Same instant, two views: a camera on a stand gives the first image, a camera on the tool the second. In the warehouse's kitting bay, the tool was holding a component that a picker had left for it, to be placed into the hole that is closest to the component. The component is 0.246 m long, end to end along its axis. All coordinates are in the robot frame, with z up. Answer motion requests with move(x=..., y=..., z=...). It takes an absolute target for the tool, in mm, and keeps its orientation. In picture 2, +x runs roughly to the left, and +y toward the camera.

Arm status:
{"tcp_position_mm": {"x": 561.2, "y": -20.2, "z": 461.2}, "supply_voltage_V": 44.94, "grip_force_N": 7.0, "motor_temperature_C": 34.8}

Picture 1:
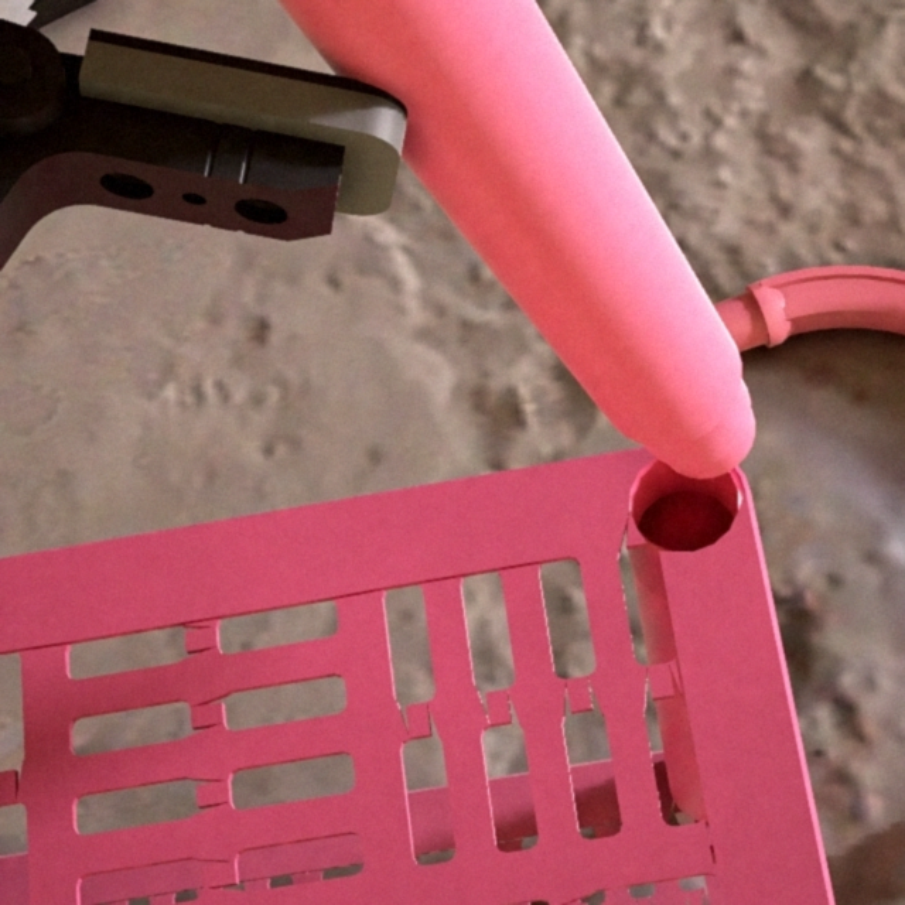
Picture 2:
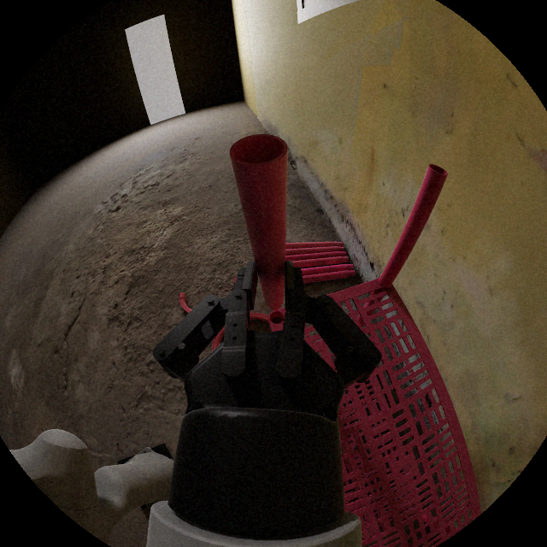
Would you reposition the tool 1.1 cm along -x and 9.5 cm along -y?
move(x=550.2, y=-115.2, z=461.2)
